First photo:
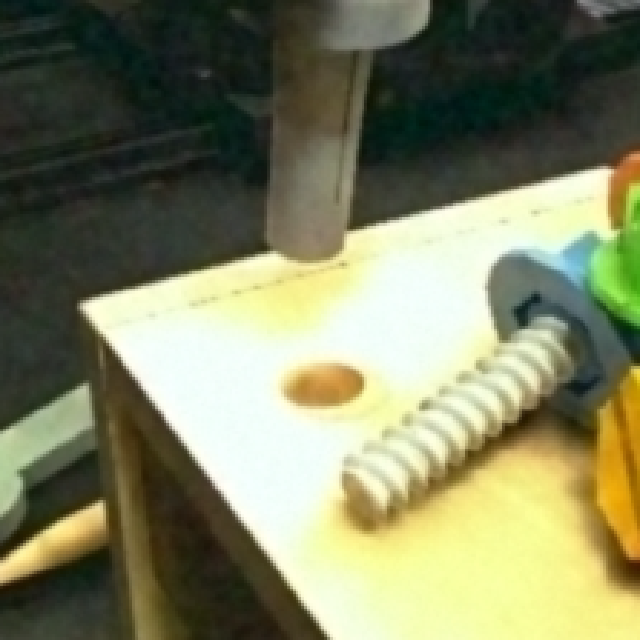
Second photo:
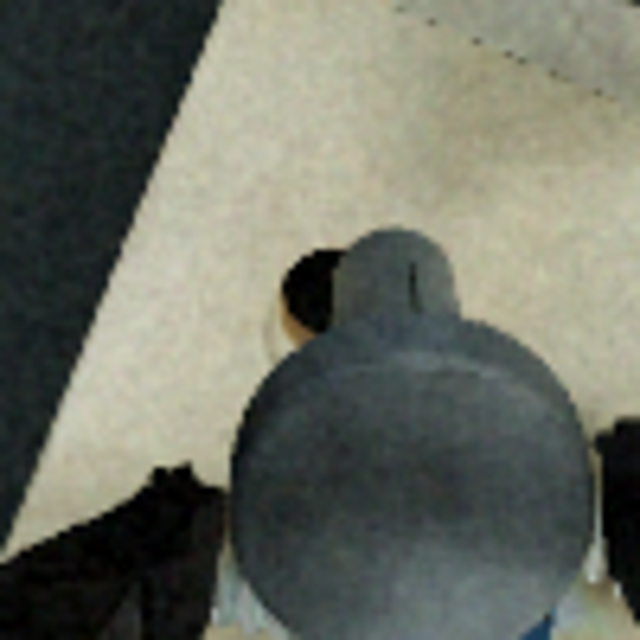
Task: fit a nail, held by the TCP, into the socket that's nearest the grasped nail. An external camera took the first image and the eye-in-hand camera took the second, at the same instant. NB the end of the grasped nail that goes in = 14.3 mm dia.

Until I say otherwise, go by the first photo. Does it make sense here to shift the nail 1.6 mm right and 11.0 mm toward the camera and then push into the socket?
No. Swing the nail's rear end 7° left and 6° away from the camera, pivoting on its leading end. Then make that move, and guide it straight in.

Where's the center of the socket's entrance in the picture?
[322, 384]

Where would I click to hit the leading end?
[305, 241]

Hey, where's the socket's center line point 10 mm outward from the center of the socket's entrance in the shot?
[319, 335]

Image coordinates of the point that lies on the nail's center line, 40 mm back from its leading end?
[324, 36]

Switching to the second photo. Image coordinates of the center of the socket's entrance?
[335, 304]

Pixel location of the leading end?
[393, 281]

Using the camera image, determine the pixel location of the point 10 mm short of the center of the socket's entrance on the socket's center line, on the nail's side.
[334, 324]

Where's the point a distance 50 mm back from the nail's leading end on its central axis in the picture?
[411, 498]

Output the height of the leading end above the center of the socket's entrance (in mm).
23.0 mm

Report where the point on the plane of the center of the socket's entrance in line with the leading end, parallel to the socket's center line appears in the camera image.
[389, 240]

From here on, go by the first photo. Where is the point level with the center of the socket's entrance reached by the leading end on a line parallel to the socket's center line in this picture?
[311, 353]

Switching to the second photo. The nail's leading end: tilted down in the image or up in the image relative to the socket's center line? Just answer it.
Up

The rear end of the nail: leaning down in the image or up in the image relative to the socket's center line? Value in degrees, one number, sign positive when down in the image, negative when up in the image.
+9

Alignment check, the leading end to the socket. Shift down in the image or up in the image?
Down
